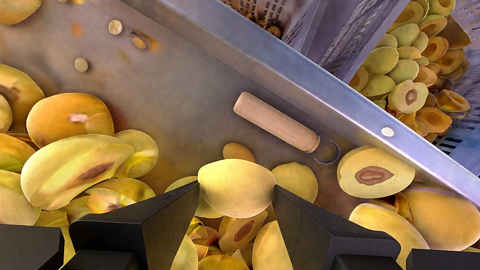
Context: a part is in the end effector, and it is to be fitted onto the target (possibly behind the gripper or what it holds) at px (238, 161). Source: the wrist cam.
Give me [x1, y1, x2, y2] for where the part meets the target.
[190, 120, 300, 230]
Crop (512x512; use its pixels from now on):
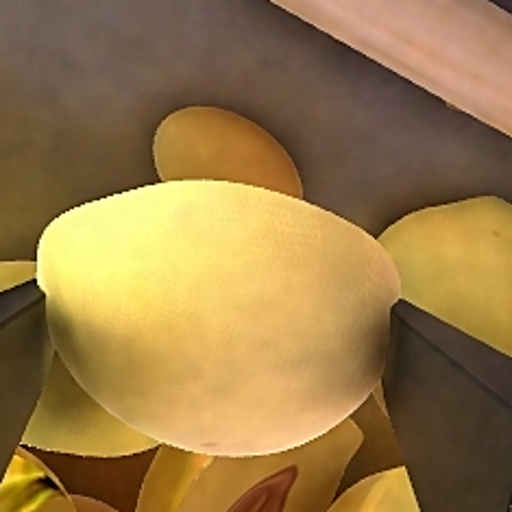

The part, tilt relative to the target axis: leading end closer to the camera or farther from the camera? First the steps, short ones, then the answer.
If it were straight, the part would be seen about 29° from end-on
It's seen about 62° from end-on
Its rear end leans 62 - 29 = 33° farther from the camera, so its leading end points closer to the camera
Final answer: closer

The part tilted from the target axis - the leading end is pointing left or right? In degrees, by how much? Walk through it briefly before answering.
Leading end at [223, 279]
20 mm back along its center line: [220, 388]
If it were straight, that would be at [223, 342]
The difference has a component of 3.2 px left
At about 6.03 px/mm, that's 3.2 / 6.03 = 0.5 mm
Its rear end leans asin(0.5 / 20) = 1° that way, so its leading end points right
Final answer: right, 1°

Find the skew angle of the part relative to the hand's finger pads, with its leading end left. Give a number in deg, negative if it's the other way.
2

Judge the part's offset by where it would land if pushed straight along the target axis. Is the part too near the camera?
No

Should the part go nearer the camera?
Yes

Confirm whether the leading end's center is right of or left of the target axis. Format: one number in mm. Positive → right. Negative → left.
-0.9

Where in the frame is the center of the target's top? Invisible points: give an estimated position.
[227, 193]

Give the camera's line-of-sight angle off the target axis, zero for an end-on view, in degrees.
23°

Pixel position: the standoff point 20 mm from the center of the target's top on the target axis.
[227, 231]

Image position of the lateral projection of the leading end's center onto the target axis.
[228, 264]

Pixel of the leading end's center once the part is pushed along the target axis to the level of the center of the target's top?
[223, 206]
